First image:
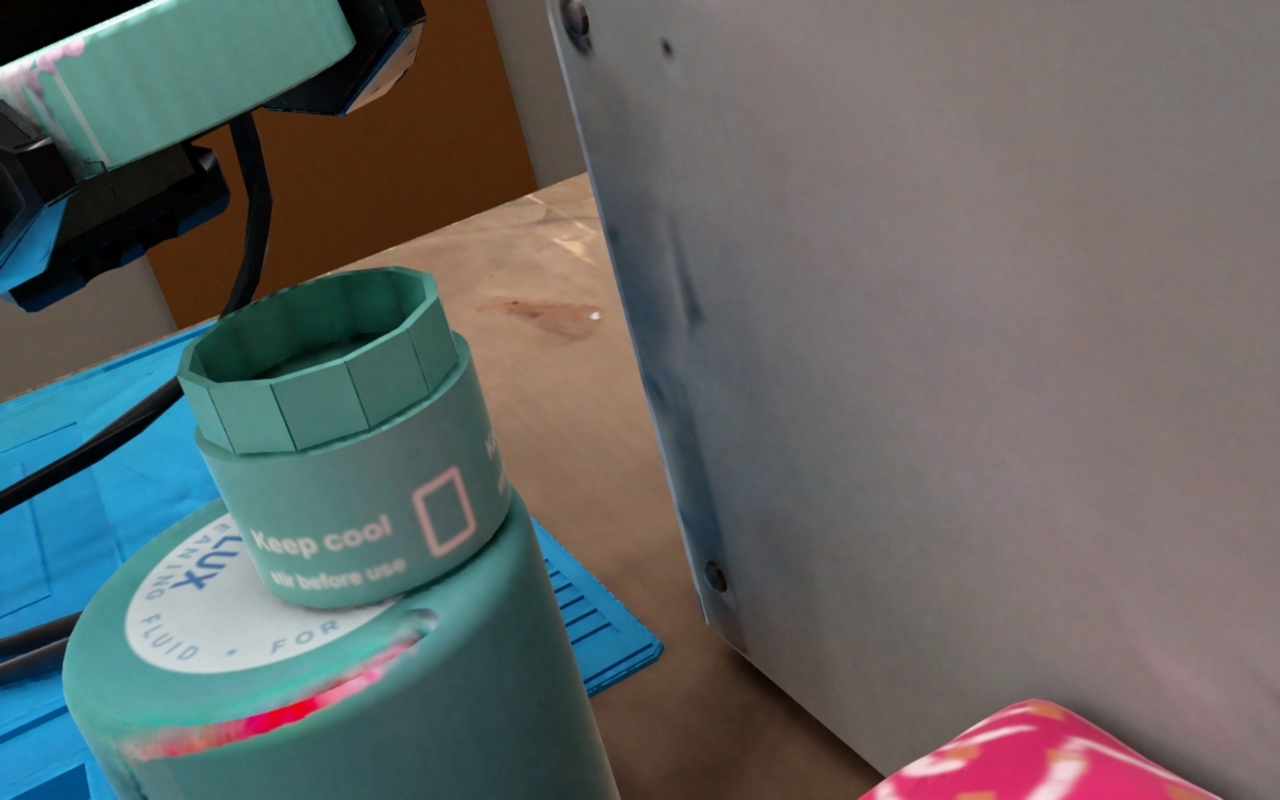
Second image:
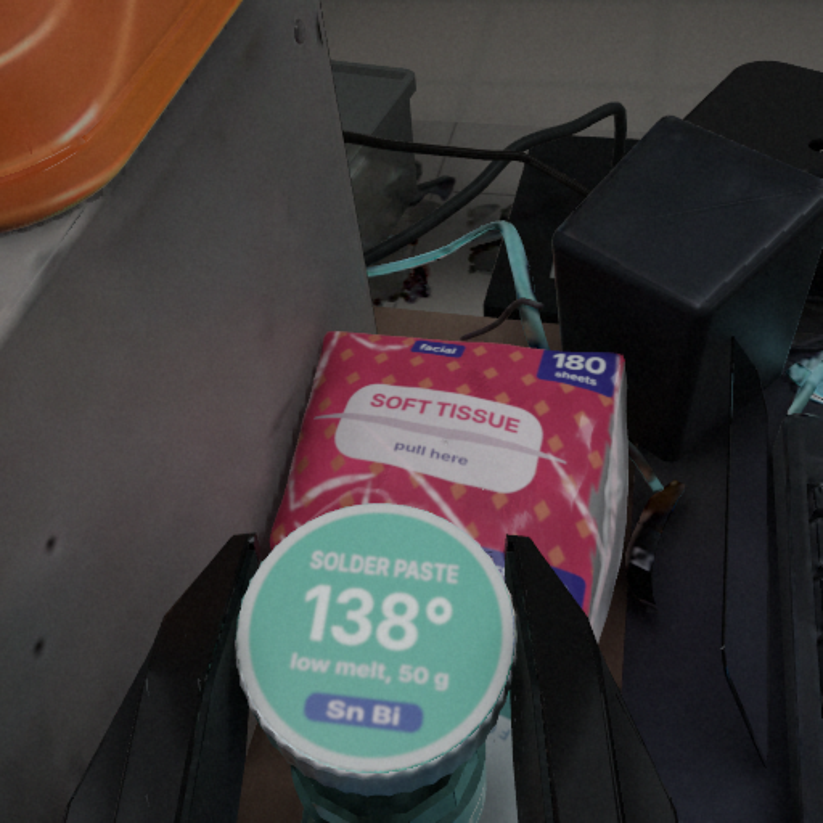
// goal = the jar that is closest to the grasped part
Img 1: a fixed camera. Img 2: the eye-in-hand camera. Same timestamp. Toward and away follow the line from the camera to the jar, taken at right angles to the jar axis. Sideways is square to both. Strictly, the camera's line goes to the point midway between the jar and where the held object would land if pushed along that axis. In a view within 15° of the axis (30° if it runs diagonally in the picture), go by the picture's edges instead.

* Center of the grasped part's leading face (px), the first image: (199, 114)
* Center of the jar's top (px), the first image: (308, 322)
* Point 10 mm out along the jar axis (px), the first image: (279, 246)
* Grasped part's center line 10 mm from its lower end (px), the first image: (152, 26)
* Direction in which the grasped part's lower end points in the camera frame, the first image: [0.36, 0.84, 0.40]
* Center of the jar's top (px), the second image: (381, 724)
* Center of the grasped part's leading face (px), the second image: (379, 656)
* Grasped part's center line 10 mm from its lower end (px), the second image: (376, 631)
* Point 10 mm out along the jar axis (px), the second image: (373, 701)
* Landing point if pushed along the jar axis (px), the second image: (399, 726)
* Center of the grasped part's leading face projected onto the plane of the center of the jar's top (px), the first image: (284, 333)
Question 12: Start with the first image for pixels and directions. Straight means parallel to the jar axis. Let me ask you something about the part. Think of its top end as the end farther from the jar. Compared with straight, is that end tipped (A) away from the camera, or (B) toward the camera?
A
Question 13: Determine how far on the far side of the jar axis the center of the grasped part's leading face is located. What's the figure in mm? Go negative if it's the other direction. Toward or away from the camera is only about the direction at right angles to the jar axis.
-1
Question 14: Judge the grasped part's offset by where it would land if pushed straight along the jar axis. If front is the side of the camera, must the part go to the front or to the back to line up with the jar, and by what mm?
To the back, 1 mm.
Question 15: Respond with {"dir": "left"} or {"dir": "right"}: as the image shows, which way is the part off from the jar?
{"dir": "left"}
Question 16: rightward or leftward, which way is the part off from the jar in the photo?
leftward
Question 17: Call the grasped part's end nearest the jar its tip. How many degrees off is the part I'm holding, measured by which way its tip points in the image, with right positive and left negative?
7°
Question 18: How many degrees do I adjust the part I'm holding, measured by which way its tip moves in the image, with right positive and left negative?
-7°
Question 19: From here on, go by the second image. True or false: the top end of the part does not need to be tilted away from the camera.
False
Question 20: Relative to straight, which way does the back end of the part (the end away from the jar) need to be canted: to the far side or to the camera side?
Far side
